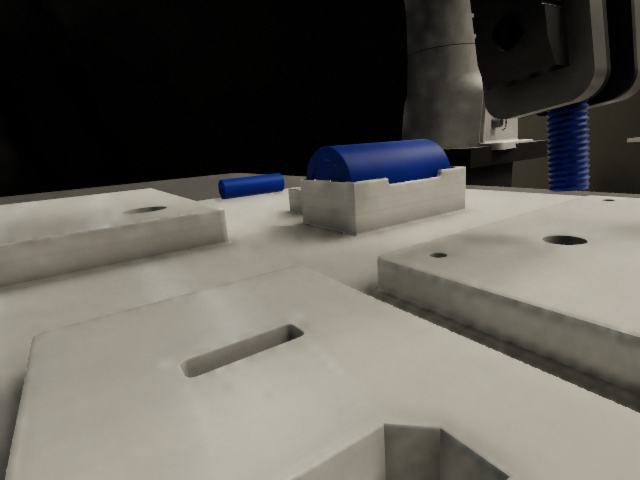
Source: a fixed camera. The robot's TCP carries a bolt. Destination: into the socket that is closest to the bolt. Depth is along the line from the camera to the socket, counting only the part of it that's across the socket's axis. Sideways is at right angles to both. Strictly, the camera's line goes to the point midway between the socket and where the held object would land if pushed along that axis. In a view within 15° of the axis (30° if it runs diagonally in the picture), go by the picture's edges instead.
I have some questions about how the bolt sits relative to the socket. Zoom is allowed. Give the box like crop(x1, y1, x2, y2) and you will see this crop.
crop(450, 100, 640, 290)
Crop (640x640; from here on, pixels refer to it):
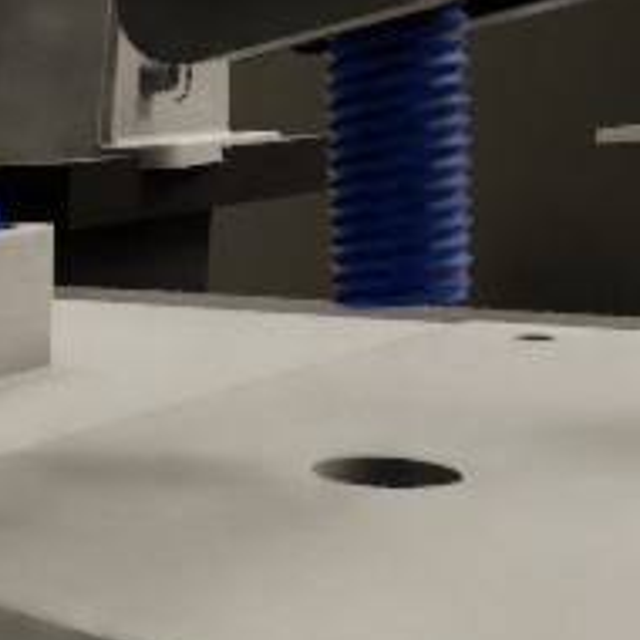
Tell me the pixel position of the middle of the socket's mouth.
(383, 470)
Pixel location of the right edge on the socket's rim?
(461, 475)
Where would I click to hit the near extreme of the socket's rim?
(382, 486)
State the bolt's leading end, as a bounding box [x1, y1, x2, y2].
[331, 292, 472, 309]
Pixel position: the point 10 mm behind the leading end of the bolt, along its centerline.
(396, 151)
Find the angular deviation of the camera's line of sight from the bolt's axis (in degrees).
84
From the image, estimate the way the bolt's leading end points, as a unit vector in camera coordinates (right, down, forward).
[0.14, 0.97, 0.18]
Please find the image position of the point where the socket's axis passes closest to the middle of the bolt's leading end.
(399, 301)
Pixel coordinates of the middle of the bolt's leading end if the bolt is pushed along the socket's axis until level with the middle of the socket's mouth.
(384, 470)
